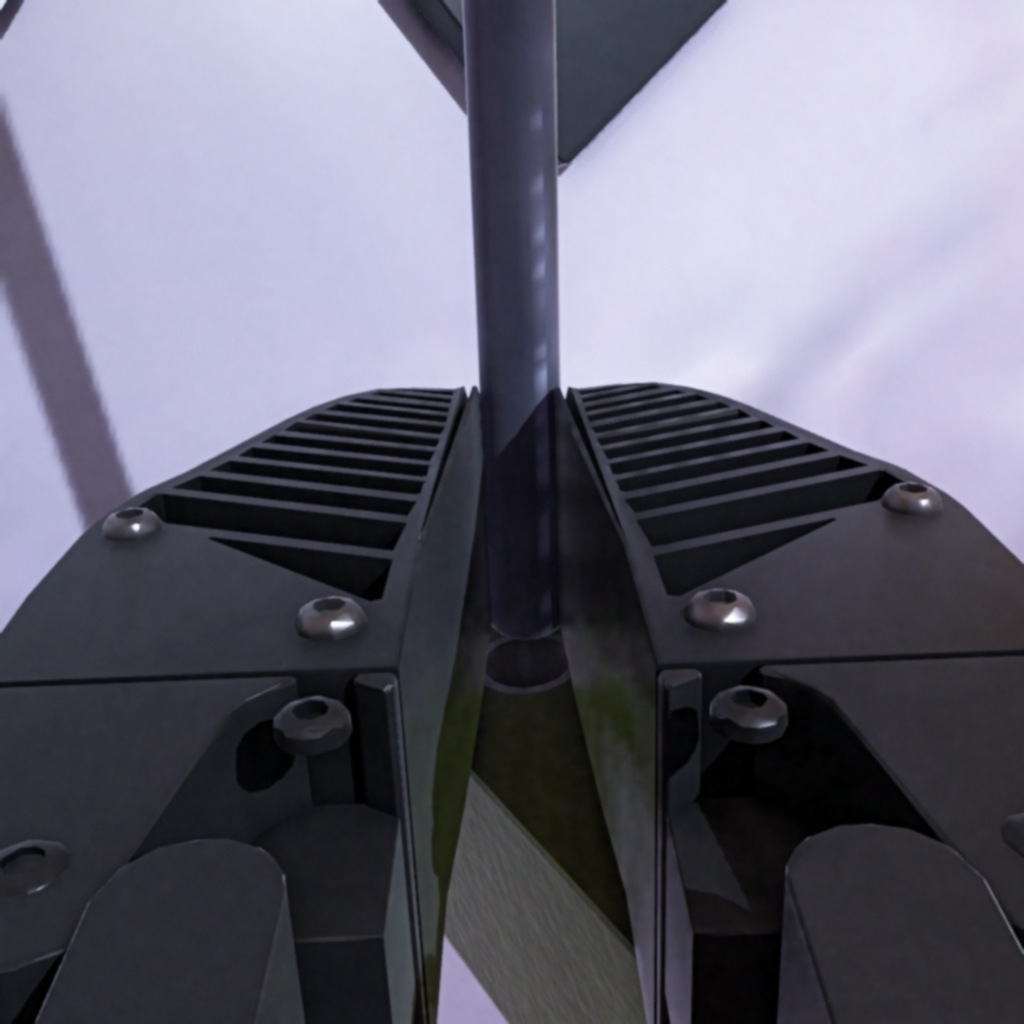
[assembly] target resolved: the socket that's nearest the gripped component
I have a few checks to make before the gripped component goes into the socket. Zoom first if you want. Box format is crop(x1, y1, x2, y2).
crop(320, 430, 740, 850)
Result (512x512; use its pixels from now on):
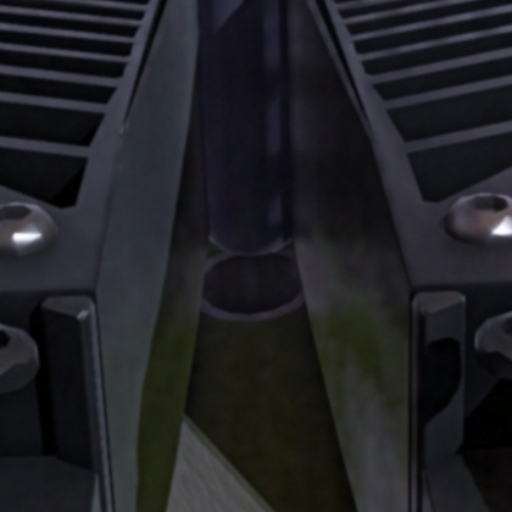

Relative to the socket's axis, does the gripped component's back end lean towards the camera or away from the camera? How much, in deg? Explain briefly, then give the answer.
If it were straight, the gripped component would be seen about 57° from end-on
It's seen about 60° from end-on
Its back end leans 60 - 57 = 3° away from the camera, so its leading end points towards the camera
So: away, 3°

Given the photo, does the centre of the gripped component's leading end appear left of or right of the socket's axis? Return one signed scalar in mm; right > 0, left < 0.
0.4

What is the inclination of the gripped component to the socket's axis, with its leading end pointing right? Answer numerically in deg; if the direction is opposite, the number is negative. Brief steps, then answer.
Leading end at [252, 237]
10 mm back along its center line: [249, 135]
If it were straight, that would be at [240, 138]
The difference has a component of 9.4 px right
At about 11.73 px/mm, that's 9.4 / 11.73 = 0.8 mm
Its back end leans asin(0.8 / 10) = 5° that way, so its leading end points left
So: -5

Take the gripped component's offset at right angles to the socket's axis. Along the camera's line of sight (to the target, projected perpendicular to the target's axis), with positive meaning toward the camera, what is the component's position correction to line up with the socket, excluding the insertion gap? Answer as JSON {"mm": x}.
{"mm": 4.4}

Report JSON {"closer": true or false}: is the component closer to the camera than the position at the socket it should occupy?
{"closer": false}

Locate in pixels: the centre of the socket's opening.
[253, 281]

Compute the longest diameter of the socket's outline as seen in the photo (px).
106 px

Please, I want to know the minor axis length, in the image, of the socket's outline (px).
61 px

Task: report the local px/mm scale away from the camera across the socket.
6.7

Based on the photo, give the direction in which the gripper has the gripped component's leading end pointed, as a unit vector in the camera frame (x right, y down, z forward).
[0.03, 0.91, 0.41]

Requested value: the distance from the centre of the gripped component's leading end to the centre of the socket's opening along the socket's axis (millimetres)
1.7 mm

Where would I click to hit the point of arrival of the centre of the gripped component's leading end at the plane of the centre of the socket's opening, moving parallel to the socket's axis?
[254, 252]
